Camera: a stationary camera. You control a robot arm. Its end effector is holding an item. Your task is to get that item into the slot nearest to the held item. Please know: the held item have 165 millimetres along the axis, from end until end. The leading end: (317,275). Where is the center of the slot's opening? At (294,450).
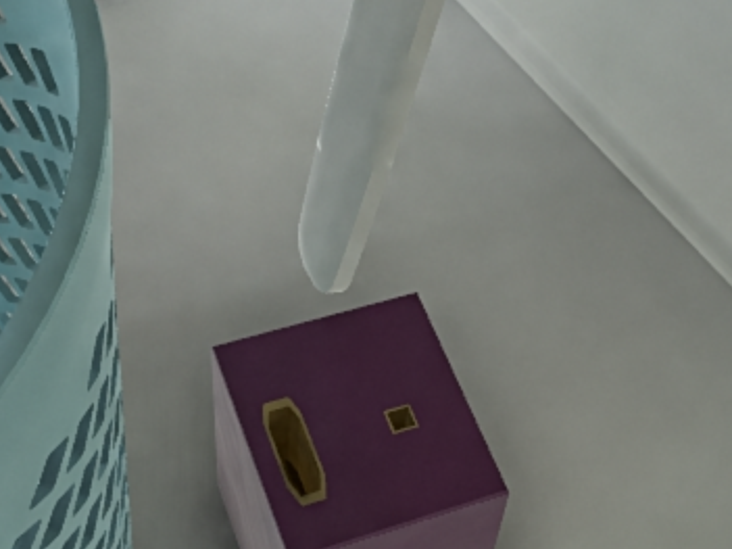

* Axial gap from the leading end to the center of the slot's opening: 35.1 mm
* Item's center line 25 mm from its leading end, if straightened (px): (326,95)
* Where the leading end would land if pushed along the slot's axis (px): (308,458)
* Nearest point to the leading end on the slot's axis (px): (300,266)
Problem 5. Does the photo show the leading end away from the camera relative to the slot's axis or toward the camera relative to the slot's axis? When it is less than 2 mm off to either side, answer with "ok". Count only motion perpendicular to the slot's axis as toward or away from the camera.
ok
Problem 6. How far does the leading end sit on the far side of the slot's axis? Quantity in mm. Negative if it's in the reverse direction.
-1.0
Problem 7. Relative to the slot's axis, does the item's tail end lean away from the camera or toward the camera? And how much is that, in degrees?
Away, 15°
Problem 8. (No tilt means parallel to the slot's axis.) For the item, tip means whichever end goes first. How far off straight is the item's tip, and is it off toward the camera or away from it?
15°, toward the camera
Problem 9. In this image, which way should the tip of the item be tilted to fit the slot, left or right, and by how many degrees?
Right, 11 degrees
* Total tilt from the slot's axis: 19°
